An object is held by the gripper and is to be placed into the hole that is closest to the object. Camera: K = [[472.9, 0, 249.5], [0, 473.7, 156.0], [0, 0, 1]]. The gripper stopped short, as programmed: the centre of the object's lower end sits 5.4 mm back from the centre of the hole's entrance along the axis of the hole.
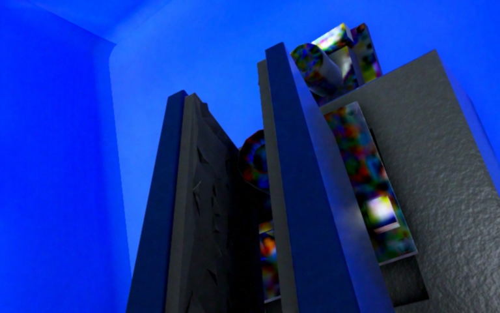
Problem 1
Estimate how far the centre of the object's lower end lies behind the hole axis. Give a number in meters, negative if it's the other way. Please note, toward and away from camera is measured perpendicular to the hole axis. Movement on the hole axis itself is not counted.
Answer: +0.0015

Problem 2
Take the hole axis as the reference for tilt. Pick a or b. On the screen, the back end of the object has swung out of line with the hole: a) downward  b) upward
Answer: b

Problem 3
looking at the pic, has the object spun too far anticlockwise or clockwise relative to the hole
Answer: anticlockwise

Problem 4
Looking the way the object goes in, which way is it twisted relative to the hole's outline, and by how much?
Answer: Counterclockwise, 3°

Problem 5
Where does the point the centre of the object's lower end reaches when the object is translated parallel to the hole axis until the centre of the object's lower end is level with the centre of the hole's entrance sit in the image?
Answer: [320, 206]

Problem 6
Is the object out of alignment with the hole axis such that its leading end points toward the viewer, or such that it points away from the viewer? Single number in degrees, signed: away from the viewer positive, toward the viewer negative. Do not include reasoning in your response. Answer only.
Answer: +9

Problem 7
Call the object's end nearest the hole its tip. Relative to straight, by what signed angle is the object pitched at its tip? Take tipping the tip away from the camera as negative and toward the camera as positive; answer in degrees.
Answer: -9°

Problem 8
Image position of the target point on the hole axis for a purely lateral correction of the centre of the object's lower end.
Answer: [309, 232]

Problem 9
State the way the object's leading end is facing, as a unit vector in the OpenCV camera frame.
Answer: [0.42, 0.34, 0.84]

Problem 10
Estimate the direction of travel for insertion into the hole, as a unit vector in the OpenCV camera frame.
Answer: [0.58, 0.22, 0.78]

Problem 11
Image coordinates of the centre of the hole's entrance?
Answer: [319, 234]

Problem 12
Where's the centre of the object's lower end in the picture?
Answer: [310, 202]
